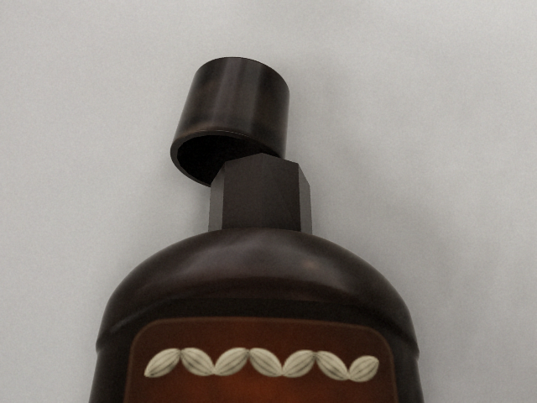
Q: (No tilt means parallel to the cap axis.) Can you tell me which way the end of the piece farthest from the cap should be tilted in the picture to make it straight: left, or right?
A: Left
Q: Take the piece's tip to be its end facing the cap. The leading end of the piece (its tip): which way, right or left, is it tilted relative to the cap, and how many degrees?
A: Left, 7°
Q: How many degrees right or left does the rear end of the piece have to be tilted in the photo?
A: 7° left.
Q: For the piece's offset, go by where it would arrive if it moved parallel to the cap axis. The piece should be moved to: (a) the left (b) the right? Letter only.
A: a
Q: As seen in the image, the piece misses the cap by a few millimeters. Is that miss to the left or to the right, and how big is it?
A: To the right, 9.8 mm
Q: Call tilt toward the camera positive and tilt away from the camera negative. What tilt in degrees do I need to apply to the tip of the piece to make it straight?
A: +8°
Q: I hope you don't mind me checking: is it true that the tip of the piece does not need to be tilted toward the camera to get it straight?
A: No
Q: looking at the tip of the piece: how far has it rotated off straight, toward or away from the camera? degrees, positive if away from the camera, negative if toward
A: +8°
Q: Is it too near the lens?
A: Yes
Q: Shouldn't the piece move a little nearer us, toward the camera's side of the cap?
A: No
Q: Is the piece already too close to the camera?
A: Yes
